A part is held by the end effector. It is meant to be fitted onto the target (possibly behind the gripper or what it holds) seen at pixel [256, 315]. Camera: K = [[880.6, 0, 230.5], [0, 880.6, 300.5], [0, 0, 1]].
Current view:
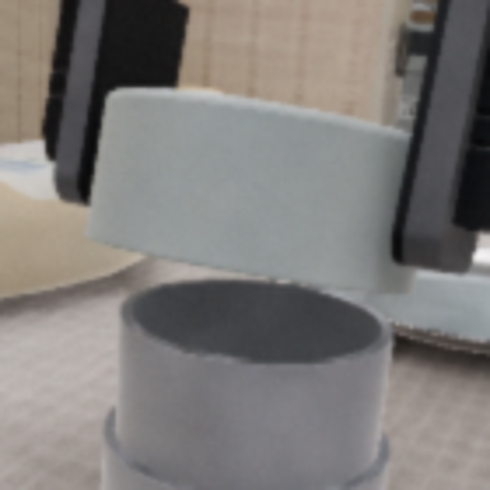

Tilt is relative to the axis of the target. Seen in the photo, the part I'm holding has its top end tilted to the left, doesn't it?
No
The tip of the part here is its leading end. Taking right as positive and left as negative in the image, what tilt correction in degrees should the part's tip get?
5°
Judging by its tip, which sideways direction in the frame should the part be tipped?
Right
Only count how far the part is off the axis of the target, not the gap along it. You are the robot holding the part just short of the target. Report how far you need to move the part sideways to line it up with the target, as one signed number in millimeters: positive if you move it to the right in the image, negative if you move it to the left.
+1.9 mm
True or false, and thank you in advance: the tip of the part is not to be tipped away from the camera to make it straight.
False
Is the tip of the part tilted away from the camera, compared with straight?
No
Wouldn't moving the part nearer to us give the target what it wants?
No
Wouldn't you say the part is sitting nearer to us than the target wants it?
Yes
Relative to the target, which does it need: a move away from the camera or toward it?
away
